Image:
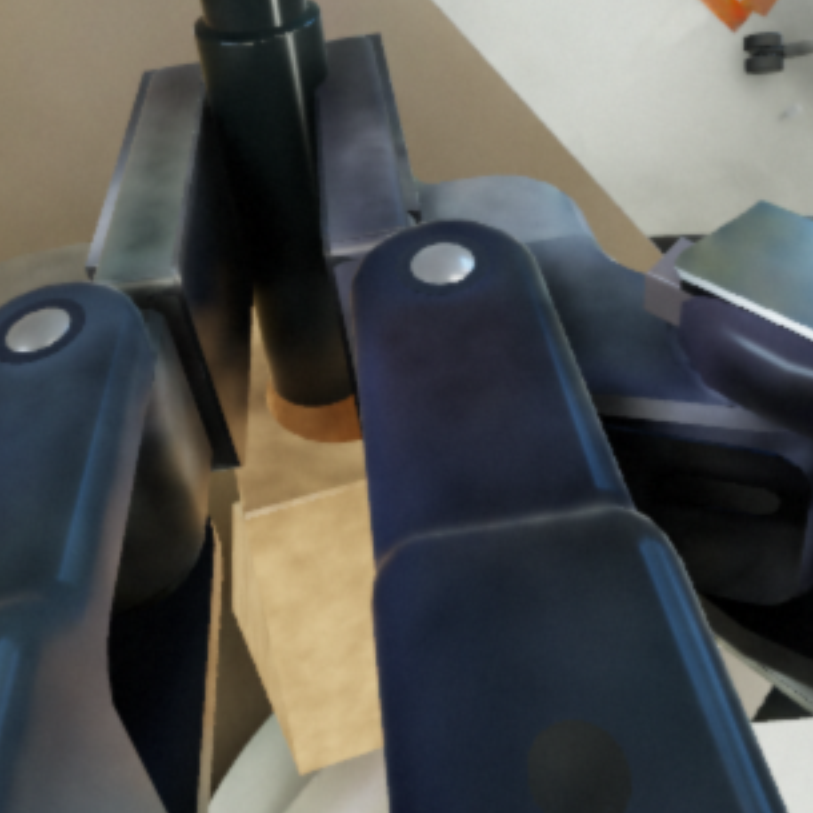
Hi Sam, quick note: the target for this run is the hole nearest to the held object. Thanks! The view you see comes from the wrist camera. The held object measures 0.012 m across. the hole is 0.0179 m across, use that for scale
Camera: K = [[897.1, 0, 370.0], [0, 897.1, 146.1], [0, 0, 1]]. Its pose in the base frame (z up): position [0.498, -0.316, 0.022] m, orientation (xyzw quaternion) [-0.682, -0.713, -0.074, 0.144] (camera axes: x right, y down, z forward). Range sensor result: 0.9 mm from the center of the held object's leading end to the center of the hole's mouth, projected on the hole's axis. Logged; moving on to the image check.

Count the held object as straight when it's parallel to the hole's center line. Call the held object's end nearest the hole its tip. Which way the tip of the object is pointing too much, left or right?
It points too much to the right.
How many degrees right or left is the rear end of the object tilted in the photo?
2° left.
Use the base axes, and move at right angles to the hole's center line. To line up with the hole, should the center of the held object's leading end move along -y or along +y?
+y
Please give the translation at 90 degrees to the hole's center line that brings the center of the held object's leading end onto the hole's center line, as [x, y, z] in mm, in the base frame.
[0.6, 2.0, 2.0]
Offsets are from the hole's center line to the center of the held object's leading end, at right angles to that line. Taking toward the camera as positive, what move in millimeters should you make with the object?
2 mm
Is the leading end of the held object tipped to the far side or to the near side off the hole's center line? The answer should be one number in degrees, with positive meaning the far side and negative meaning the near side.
1
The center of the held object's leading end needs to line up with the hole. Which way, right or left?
right
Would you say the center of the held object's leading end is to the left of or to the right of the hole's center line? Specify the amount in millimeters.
left, 2 mm
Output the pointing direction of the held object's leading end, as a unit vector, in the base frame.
[0.80, 0.30, -0.51]
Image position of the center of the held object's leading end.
(321, 370)
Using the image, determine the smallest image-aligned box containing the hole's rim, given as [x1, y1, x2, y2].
[266, 332, 419, 442]
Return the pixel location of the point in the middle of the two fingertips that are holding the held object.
(281, 136)
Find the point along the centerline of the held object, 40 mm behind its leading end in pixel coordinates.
(264, 59)
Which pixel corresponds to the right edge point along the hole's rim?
(418, 371)
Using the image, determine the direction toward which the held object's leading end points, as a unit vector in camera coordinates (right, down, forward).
[0.11, 0.86, 0.49]
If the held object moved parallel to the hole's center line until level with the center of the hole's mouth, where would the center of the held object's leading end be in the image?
(321, 376)
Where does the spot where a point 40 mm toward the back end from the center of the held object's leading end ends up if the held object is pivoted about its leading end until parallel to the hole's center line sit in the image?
(276, 56)
